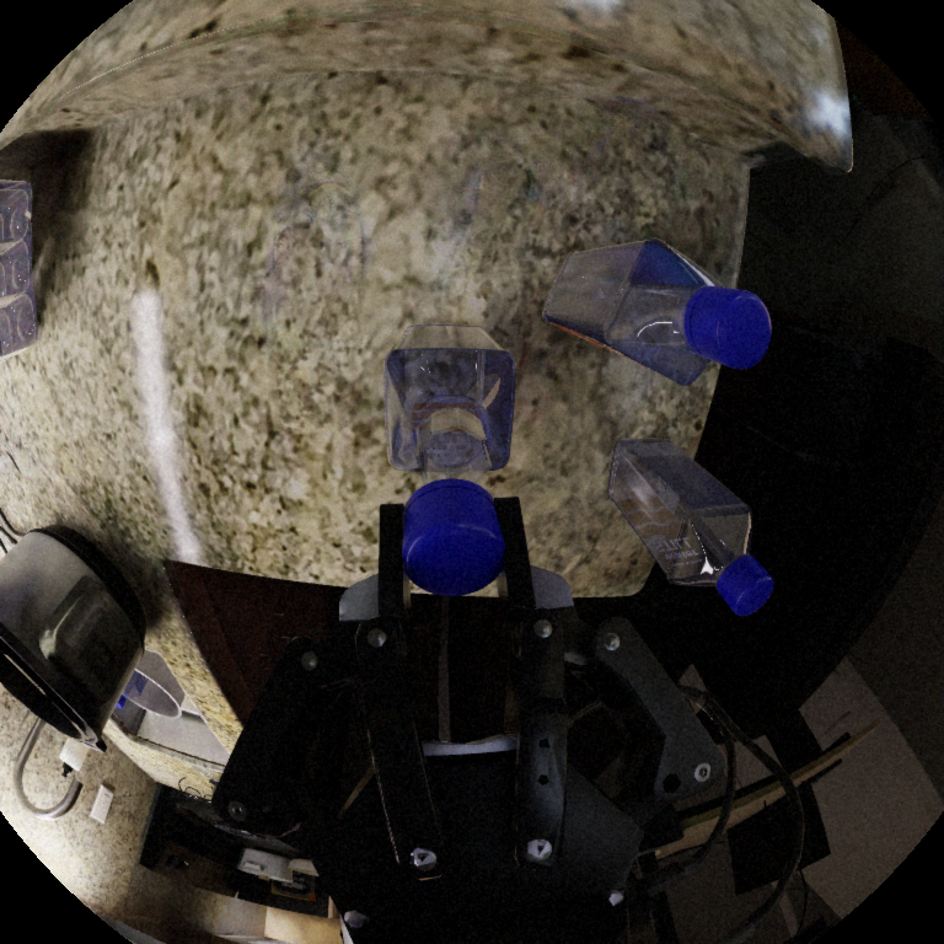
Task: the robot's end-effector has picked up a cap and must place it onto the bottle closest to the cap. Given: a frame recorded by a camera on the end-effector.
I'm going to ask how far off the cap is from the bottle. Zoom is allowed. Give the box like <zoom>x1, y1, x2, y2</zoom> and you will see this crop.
<zoom>350, 410, 580, 640</zoom>
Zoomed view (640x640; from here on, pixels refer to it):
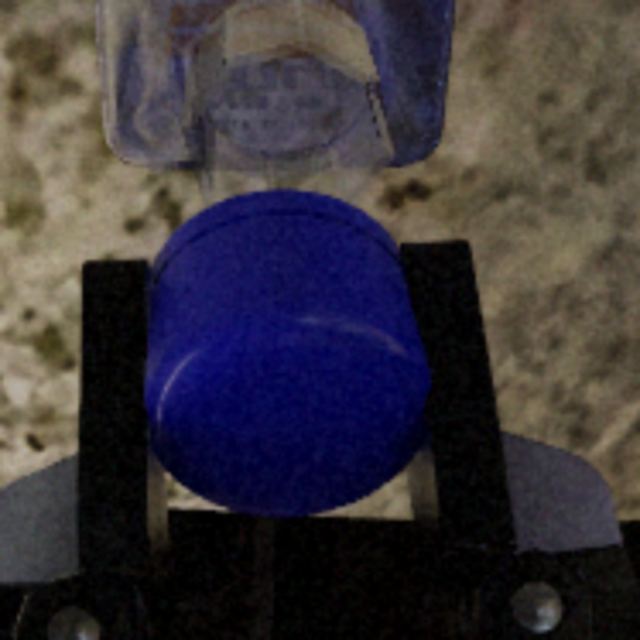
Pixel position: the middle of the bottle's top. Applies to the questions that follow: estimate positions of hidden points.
[288, 141]
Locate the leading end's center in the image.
[278, 300]
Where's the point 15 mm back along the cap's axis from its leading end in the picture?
[286, 386]
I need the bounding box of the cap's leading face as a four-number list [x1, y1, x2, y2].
[145, 189, 408, 395]
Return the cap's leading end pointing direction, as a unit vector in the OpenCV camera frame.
[-0.10, -0.53, 0.84]
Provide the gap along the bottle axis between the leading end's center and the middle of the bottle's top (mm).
10
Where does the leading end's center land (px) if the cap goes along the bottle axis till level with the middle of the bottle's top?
[275, 256]
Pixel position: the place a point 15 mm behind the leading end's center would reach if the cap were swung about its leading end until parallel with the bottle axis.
[283, 375]
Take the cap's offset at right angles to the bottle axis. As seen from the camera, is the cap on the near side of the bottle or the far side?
far
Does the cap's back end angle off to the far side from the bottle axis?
yes
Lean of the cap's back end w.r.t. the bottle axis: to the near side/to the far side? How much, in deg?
6 degrees to the far side
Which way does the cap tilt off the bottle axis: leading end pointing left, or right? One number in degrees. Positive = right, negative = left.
-1
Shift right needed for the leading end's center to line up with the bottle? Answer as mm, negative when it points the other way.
3
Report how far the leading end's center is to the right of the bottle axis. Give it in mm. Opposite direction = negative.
-3
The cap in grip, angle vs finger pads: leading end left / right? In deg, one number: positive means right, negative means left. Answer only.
0
